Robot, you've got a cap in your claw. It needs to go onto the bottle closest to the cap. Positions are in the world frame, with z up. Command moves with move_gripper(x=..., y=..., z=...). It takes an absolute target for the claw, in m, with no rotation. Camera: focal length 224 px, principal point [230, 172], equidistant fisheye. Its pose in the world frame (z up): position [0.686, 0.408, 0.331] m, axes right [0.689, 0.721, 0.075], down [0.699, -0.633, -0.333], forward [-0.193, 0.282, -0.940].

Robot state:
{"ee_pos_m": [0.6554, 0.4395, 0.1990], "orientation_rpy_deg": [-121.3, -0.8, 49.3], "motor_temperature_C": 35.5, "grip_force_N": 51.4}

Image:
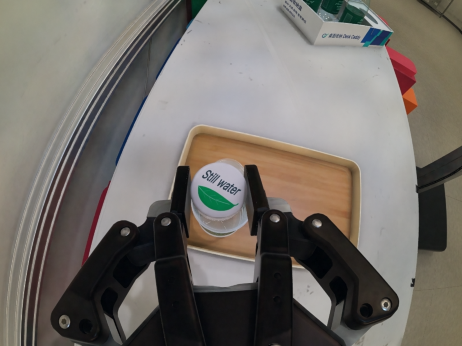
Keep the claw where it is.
move_gripper(x=0.6554, y=0.4395, z=0.1990)
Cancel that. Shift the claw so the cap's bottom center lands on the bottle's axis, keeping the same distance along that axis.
move_gripper(x=0.6492, y=0.4533, z=0.1990)
